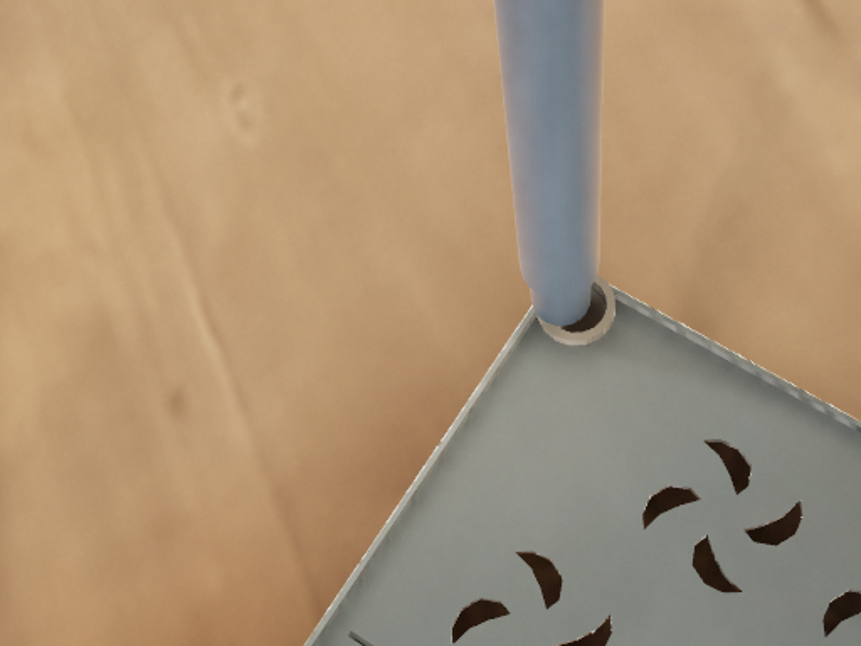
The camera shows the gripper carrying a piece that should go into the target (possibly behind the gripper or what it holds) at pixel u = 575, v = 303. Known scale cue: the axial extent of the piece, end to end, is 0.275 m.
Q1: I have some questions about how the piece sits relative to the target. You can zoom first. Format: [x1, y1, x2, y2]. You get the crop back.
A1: [490, 190, 680, 380]
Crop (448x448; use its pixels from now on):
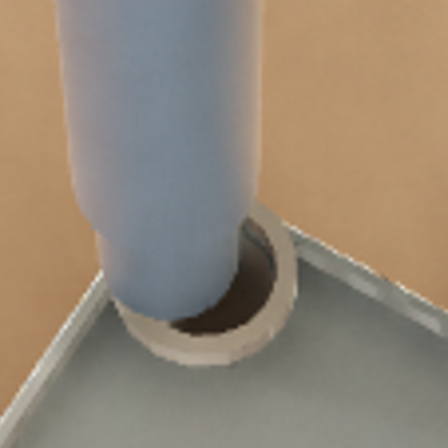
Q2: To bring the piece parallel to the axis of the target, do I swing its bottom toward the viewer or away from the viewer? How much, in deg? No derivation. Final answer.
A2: 0°
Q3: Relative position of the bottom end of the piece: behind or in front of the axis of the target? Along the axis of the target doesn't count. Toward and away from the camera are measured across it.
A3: Behind
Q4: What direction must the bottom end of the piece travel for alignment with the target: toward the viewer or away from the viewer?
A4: Toward
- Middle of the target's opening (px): [203, 268]
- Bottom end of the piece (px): [168, 255]
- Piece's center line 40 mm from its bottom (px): [160, 56]
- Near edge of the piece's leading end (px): [172, 320]
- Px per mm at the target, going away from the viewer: 10.3
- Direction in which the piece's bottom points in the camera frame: [0.10, 0.38, 0.92]
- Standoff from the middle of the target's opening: 1 mm
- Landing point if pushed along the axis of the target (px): [168, 257]
